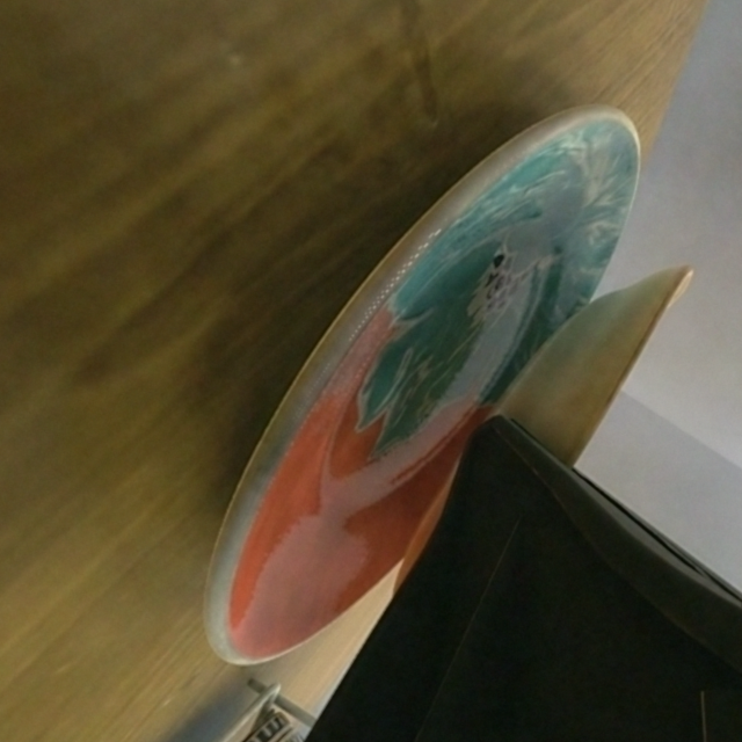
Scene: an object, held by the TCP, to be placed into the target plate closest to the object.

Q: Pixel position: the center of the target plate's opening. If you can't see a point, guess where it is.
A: [491, 395]
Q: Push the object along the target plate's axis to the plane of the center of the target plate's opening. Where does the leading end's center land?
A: [488, 419]
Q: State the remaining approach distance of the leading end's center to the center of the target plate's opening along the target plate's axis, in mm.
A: 11.2 mm
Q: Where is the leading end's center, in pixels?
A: [506, 433]
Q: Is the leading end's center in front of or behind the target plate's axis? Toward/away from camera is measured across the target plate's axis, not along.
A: Behind
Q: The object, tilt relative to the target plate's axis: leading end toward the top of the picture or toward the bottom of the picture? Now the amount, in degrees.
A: 0 degrees
